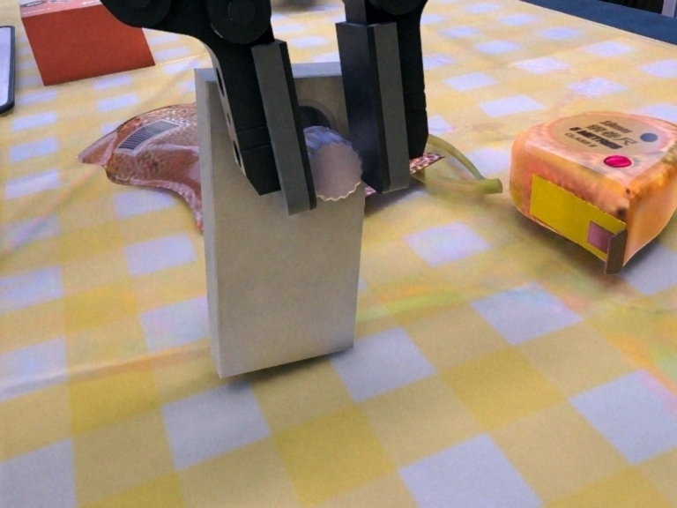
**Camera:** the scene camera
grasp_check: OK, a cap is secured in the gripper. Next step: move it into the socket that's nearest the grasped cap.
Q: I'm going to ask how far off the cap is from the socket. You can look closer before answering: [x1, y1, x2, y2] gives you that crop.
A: [240, 70, 380, 210]
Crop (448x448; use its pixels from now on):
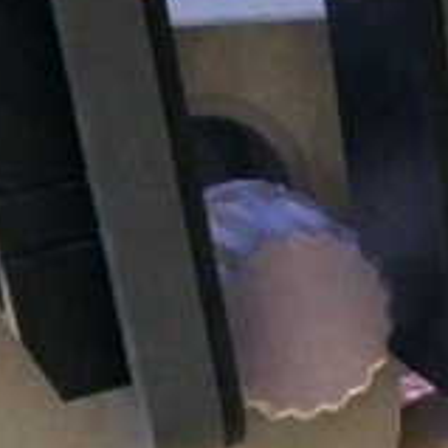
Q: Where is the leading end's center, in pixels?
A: (246, 286)
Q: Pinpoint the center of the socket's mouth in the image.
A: (195, 220)
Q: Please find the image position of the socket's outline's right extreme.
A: (294, 205)
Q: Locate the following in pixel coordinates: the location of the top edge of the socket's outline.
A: (192, 115)
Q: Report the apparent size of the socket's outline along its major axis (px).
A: 215 px
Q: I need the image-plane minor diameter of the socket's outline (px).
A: 190 px
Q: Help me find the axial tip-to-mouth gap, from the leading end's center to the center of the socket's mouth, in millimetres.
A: 9.2 mm
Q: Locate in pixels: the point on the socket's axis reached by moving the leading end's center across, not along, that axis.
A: (235, 258)
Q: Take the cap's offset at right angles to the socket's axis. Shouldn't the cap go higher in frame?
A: Yes
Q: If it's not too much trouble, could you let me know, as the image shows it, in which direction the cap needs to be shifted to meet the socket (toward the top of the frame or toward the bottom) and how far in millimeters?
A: Toward the top of the frame, 2.6 mm
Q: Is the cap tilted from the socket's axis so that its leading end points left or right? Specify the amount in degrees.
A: right, 5.8°
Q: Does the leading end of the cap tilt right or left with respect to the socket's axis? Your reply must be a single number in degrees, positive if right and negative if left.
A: 5.8
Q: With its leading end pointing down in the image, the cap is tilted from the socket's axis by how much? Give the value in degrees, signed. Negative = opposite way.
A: 12.1
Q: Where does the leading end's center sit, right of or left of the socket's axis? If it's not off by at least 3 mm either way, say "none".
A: none
